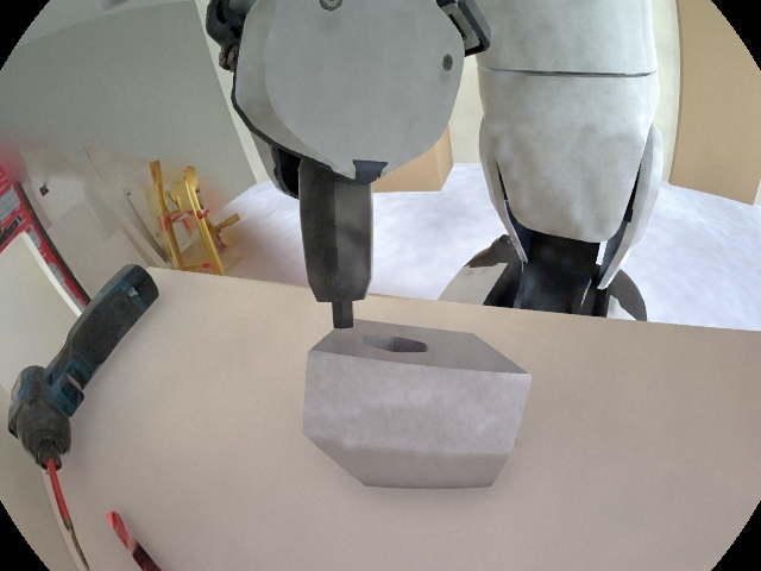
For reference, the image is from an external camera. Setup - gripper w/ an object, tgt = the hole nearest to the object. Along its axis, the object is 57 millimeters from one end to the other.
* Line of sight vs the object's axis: 78 degrees
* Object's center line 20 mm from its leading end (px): (339, 246)
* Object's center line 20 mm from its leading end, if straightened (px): (353, 247)
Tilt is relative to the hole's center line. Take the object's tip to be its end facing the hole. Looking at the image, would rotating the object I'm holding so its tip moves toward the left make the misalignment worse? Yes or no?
No
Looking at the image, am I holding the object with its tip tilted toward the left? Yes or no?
No
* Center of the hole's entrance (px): (394, 343)
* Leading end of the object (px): (344, 326)
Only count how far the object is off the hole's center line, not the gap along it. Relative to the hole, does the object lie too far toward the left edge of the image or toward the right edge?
It lies too far toward the left edge.
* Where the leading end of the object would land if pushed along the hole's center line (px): (342, 339)
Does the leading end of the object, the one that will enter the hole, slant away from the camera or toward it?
away
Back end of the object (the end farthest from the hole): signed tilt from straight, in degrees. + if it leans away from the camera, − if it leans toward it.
-2°
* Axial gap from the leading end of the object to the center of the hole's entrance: 0.0035 m
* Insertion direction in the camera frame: [-0.13, 0.99, 0.03]
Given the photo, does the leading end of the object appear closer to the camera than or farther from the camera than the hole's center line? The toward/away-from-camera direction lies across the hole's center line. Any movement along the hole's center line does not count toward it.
Closer
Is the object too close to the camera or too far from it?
Too close
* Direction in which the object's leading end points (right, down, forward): [0.05, 1.00, 0.07]
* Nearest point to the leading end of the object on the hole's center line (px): (396, 330)
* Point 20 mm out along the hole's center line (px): (404, 268)
